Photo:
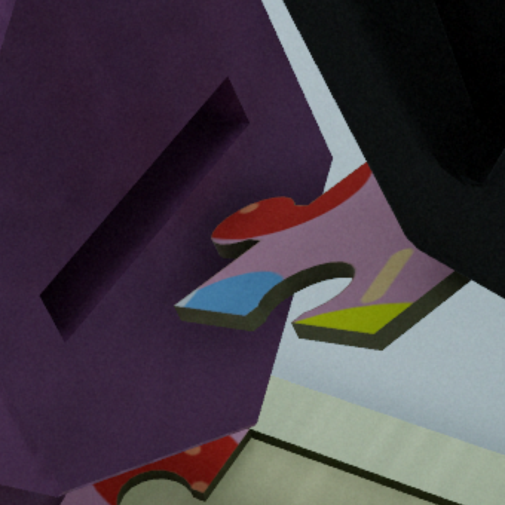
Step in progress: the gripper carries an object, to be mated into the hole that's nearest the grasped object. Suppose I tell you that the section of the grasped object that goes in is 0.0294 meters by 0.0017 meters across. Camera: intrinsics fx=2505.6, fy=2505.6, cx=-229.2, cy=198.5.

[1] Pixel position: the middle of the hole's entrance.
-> (148, 206)

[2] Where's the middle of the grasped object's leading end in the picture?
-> (228, 225)

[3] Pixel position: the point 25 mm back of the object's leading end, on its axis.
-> (392, 238)

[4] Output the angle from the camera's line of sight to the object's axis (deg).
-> 36.1°

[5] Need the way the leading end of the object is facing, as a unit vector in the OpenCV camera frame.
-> [-0.43, -0.03, 0.90]

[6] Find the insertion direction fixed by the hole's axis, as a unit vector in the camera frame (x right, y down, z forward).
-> [-0.65, -0.07, 0.76]

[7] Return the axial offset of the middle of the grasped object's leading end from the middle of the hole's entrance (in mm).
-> 3.0 mm

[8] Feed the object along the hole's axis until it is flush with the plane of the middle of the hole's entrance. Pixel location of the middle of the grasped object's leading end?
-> (205, 223)

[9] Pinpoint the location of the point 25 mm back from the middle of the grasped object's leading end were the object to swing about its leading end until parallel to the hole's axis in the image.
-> (440, 247)

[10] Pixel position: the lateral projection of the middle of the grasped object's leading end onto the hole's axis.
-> (171, 208)

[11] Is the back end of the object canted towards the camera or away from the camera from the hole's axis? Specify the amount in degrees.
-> towards, 14.9°

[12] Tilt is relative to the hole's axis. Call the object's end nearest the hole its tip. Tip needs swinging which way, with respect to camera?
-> Toward the camera.

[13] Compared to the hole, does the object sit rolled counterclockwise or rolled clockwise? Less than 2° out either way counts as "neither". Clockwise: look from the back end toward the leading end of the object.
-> clockwise

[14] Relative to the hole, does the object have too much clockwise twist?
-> Yes.

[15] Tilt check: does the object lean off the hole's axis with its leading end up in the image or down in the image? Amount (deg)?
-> down, 1.0°

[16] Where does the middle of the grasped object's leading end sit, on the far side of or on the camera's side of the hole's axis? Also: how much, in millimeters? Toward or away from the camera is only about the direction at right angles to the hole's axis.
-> far side, 9.0 mm
